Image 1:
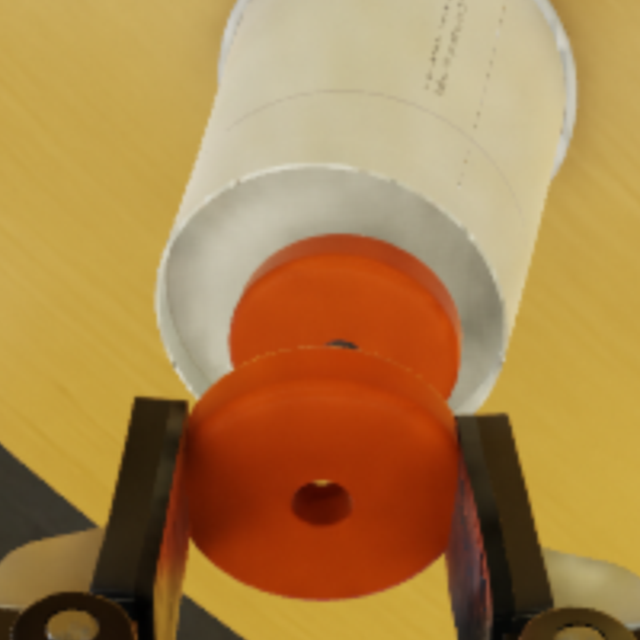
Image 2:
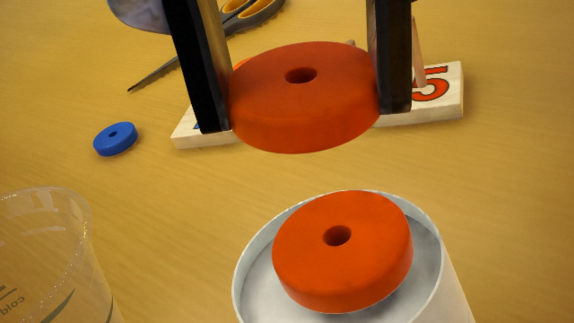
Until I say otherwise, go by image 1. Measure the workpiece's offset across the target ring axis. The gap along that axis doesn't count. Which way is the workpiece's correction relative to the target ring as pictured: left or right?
Left
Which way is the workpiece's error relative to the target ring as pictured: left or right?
Right
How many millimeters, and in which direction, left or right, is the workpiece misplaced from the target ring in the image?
1 mm, right
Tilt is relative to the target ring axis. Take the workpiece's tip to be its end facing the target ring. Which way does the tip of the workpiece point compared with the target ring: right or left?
Left
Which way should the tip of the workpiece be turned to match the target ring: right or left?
Right
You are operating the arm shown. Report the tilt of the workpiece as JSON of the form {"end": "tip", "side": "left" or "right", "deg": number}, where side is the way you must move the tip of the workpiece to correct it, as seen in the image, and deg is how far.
{"end": "tip", "side": "right", "deg": 9}
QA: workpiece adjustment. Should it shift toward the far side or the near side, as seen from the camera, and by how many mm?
Far side, 8 mm
